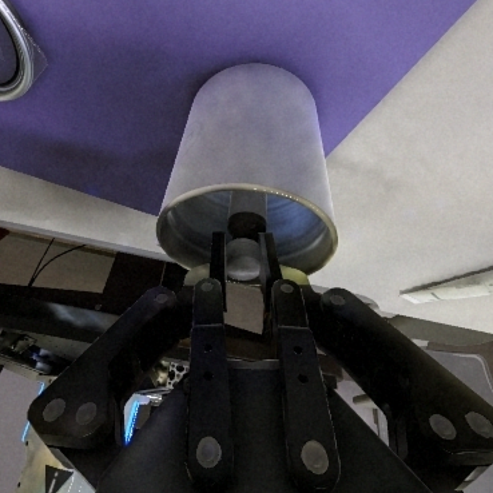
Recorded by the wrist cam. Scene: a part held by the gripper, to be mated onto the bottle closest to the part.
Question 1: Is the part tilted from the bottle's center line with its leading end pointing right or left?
left
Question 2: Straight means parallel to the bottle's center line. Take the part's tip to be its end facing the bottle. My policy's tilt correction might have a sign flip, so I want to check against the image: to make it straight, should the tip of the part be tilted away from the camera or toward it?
The tip should be tilted toward the camera.
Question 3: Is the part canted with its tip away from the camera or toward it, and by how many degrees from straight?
Tip away from the camera, 11°
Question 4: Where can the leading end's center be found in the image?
(242, 250)
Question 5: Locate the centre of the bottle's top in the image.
(245, 243)
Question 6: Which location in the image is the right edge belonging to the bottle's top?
(259, 244)
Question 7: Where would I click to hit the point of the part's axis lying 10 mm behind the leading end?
(243, 264)
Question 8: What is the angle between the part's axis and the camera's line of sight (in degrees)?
48°
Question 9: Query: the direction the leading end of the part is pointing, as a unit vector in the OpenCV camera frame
[0.04, -0.64, 0.77]
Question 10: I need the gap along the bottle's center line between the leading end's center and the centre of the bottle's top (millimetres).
4.8 mm
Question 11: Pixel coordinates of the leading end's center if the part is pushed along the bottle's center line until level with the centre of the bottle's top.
(243, 243)
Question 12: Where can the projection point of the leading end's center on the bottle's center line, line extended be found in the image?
(245, 250)
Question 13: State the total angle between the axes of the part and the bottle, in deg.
12°
